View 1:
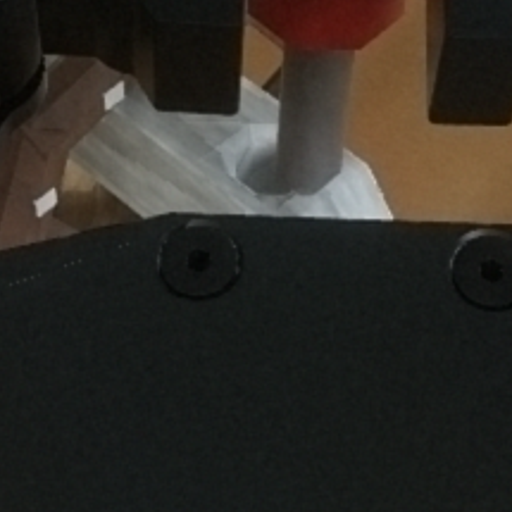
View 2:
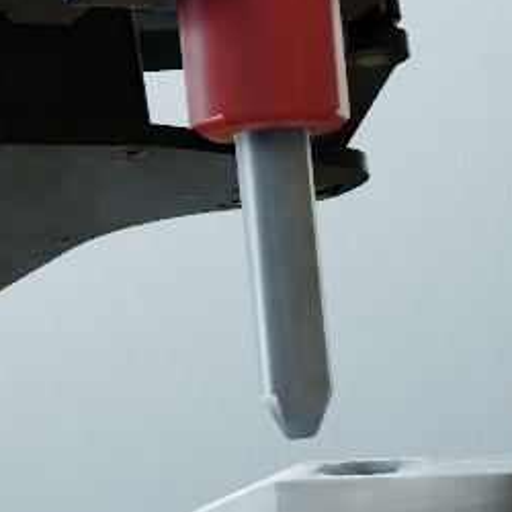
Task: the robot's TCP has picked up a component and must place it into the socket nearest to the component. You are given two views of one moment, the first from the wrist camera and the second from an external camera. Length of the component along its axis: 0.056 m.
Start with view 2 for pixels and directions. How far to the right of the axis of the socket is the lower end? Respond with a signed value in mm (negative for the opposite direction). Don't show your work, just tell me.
-5.7

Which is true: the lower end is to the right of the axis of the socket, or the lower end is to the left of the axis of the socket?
Left

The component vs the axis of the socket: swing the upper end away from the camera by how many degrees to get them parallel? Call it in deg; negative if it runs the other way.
-6

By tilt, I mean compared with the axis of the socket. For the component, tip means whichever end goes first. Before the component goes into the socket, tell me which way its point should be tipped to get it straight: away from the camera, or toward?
Away

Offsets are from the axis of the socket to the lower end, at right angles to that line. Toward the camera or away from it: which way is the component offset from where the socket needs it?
Away

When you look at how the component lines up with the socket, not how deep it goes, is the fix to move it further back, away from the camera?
No

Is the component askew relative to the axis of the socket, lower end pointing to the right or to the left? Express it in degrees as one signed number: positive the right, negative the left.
2
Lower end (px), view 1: (306, 186)
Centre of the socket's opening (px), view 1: (271, 158)
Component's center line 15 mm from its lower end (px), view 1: (315, 86)
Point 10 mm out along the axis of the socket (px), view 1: (277, 86)
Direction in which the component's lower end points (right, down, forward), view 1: [-0.03, 0.70, 0.71]
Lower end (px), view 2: (301, 439)
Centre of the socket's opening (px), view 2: (370, 468)
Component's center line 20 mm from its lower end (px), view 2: (279, 208)
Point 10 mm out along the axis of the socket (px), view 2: (363, 351)
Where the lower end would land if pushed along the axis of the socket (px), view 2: (303, 467)
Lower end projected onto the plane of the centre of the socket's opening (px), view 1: (304, 204)
